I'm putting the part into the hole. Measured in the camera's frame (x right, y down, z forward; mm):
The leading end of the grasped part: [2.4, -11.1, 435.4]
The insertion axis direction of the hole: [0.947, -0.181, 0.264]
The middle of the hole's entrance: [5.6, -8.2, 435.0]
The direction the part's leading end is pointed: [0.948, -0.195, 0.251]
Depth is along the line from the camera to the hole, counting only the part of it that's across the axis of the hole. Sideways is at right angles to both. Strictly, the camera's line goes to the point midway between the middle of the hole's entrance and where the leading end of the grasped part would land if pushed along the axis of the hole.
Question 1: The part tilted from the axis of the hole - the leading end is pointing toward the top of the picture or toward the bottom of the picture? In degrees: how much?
1° up
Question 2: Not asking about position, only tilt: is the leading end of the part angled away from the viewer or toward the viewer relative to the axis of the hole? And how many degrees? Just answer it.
1° toward
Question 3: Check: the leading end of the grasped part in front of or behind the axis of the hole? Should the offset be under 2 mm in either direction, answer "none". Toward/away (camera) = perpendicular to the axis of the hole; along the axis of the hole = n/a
none
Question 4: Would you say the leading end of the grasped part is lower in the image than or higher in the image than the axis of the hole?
higher
